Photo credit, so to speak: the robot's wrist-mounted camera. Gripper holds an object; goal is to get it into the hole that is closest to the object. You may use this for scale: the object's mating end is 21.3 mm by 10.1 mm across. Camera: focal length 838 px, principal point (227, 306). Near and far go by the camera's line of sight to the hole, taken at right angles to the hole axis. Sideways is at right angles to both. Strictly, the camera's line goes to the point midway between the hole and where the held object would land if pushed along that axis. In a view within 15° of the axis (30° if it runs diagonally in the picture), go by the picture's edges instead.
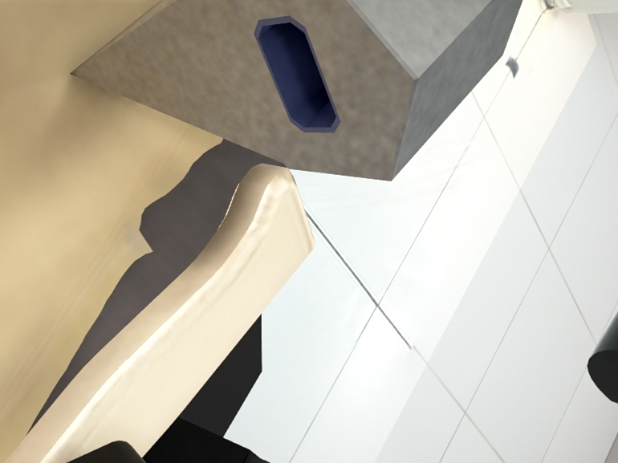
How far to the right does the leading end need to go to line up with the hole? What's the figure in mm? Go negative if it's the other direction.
-15.6
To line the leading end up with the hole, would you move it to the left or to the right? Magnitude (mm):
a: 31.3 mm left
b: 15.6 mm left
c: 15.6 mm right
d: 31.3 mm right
b
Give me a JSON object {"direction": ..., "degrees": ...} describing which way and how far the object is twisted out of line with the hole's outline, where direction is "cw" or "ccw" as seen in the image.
{"direction": "cw", "degrees": 9}
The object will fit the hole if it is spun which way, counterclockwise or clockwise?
counterclockwise
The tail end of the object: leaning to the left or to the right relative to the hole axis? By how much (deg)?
Right, 2°
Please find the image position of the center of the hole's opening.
(297, 77)
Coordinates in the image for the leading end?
(290, 202)
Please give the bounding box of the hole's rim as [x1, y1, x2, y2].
[258, 22, 336, 127]
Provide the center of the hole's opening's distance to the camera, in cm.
17.2 cm
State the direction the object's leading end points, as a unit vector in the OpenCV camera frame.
[0.60, -0.70, 0.40]
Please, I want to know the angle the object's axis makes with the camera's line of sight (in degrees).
58°
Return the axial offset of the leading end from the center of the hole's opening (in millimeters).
24.0 mm
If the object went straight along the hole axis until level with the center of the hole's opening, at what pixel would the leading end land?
(363, 125)
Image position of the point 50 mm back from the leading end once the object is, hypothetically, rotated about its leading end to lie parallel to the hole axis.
(104, 398)
